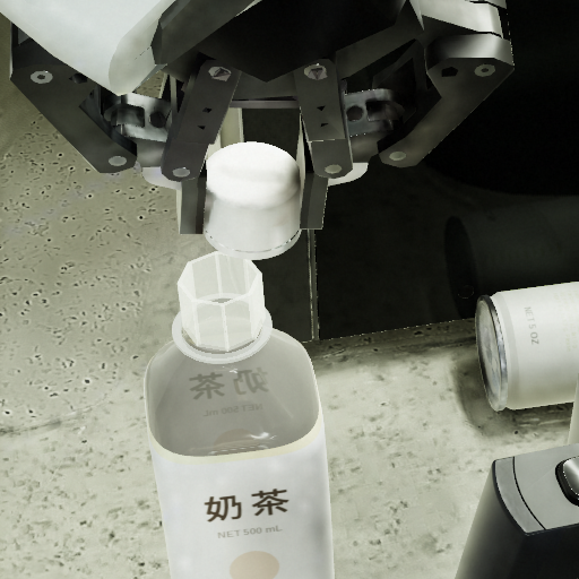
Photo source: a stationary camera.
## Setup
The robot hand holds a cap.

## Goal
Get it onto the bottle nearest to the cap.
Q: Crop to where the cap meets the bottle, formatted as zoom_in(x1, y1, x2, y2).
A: zoom_in(150, 140, 370, 360)
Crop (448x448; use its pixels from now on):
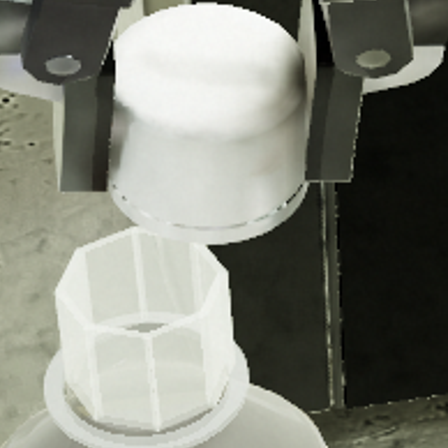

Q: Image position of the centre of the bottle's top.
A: (141, 281)

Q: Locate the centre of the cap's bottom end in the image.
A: (207, 176)

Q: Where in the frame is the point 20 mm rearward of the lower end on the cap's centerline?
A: (206, 77)

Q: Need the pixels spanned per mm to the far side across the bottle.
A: 4.3

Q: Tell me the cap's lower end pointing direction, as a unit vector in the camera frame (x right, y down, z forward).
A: [-0.01, 0.72, 0.70]

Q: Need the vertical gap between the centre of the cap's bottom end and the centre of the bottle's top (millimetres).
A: 9 mm

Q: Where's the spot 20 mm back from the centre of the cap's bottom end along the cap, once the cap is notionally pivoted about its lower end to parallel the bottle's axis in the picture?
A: (199, 74)

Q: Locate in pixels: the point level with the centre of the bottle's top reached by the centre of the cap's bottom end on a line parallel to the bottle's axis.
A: (210, 218)

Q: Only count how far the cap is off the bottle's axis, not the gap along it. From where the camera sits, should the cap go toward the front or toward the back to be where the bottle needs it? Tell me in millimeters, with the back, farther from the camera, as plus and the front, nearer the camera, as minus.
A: -13 mm

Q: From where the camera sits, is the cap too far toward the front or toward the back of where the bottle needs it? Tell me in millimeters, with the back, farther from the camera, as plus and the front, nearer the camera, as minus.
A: +13 mm

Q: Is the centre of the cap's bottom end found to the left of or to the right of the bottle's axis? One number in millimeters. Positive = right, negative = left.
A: 11

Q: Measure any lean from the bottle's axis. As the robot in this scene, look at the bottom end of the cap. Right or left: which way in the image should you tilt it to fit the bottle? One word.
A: right

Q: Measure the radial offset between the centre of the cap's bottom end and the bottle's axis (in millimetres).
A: 18 mm
